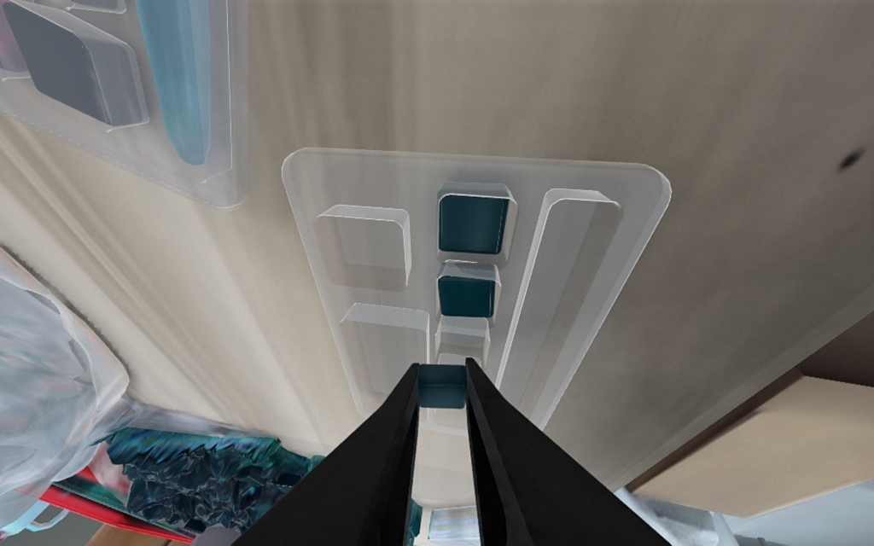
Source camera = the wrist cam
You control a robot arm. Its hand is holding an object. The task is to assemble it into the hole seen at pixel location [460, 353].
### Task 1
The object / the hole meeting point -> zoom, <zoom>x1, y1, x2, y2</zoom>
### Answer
<zoom>360, 290, 520, 450</zoom>
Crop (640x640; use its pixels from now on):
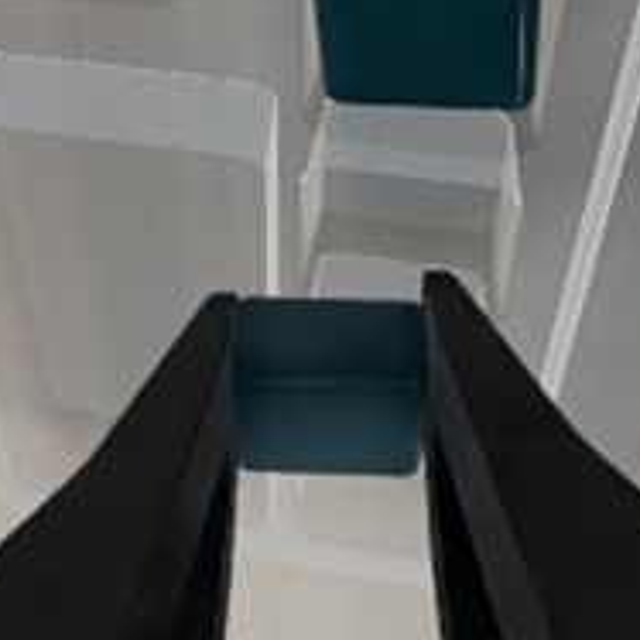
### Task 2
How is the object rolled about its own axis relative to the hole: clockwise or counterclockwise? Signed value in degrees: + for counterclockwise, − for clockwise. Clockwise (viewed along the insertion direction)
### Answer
+1
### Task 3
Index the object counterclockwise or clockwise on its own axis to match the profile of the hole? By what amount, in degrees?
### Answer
clockwise, 1 degree
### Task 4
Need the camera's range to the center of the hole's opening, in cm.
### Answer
11.5 cm
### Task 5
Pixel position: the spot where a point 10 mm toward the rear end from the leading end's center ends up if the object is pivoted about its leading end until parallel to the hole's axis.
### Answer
(316, 432)
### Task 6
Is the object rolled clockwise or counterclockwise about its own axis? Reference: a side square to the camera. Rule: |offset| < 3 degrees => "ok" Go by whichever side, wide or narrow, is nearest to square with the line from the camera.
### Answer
ok
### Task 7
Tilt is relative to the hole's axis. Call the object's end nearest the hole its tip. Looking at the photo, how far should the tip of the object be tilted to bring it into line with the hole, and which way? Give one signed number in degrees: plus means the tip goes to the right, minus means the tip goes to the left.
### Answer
7°
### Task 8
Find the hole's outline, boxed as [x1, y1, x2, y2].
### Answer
[296, 165, 528, 334]
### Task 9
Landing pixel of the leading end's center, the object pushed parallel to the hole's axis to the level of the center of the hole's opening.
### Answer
(333, 314)
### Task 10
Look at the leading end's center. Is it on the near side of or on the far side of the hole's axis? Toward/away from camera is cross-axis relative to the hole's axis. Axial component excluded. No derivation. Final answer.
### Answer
far side
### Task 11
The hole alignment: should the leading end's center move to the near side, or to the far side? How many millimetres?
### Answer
near side, 12.3 mm
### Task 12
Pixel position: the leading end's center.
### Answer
(329, 344)
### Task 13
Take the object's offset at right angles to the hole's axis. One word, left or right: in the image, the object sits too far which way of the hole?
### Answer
left
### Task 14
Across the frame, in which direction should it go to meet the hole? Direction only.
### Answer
right
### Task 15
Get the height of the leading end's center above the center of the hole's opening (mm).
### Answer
3.7 mm
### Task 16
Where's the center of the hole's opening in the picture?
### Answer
(404, 254)
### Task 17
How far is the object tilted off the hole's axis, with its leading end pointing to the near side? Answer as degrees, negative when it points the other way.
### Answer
+1
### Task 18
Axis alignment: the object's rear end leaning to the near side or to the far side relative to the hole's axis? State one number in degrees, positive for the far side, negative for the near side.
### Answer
+1
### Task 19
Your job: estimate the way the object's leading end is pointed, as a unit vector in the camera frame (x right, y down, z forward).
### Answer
[0.03, -0.60, 0.80]
